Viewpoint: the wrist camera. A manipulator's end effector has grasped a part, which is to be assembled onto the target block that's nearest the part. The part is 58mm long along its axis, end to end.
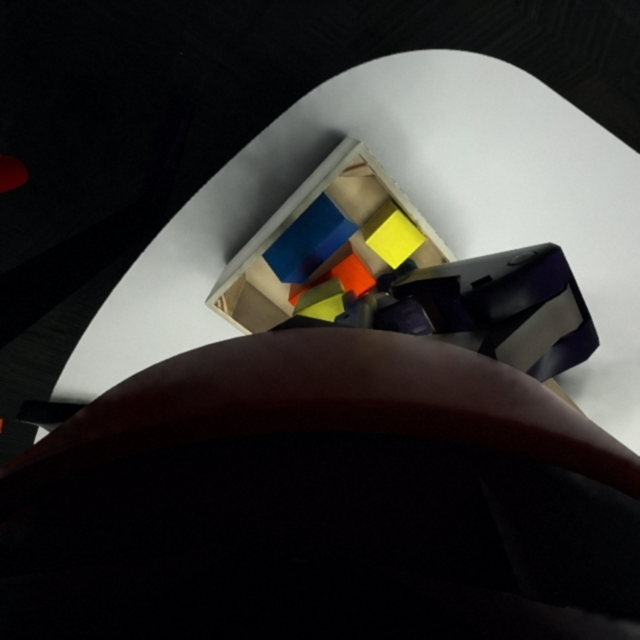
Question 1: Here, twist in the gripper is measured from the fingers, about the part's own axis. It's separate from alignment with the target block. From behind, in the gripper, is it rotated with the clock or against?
with
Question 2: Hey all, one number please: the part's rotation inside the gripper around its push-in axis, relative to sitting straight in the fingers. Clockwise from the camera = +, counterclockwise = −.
5°
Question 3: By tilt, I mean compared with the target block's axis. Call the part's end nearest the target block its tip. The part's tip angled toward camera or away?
away
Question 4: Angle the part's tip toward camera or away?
toward
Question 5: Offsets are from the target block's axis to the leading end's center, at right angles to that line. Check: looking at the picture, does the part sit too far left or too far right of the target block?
Too far left
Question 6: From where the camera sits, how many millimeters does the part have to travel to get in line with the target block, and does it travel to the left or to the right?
3.4 mm, to the right
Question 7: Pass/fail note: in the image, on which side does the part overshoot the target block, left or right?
Left
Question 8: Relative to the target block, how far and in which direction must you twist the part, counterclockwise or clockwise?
Twist it 13° counterclockwise.
